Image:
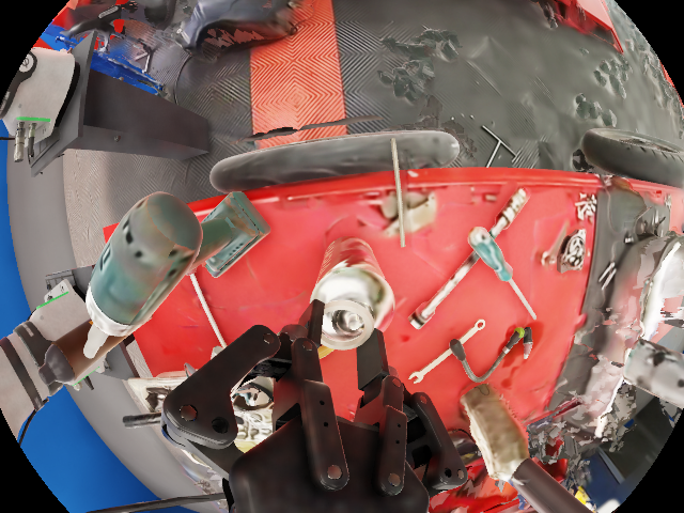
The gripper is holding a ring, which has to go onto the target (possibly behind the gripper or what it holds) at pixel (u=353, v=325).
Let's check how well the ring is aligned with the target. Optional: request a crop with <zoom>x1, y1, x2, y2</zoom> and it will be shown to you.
<zoom>290, 270, 400, 380</zoom>
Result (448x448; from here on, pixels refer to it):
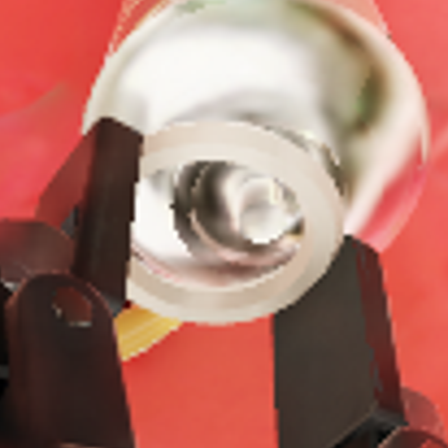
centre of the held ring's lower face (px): (212, 216)
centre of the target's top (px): (261, 222)
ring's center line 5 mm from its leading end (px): (211, 238)
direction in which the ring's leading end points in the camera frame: [0.02, -0.45, 0.89]
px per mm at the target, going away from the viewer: 5.3
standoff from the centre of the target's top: 6 mm
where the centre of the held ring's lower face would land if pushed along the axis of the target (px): (212, 199)
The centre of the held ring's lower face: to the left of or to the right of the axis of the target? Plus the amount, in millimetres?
8 mm left
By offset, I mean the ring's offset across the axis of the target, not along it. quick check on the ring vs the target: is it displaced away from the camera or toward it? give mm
toward the camera, 5 mm
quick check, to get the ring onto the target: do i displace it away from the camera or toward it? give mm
away from the camera, 5 mm
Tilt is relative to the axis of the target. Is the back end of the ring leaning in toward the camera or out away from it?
away
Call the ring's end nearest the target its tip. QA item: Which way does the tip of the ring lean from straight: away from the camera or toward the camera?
The tip leans 13° toward the camera.
